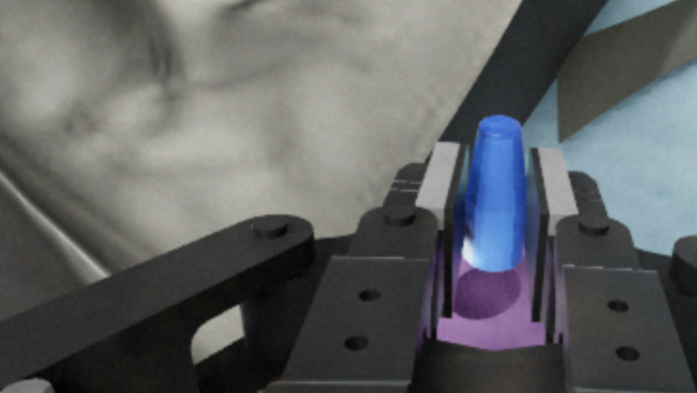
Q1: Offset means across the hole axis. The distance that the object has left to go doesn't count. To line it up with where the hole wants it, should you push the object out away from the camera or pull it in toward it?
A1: Push out
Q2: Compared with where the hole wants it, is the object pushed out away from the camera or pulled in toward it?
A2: Pulled in
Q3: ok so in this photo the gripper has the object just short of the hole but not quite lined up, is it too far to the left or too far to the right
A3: too far to the right
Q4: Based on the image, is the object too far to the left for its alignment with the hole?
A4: No
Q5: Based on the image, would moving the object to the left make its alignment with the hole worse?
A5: No
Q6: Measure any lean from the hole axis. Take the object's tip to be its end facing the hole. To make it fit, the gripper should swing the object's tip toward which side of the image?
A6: Right
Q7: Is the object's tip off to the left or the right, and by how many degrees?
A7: The left, 16°
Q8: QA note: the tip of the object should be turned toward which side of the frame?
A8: Right
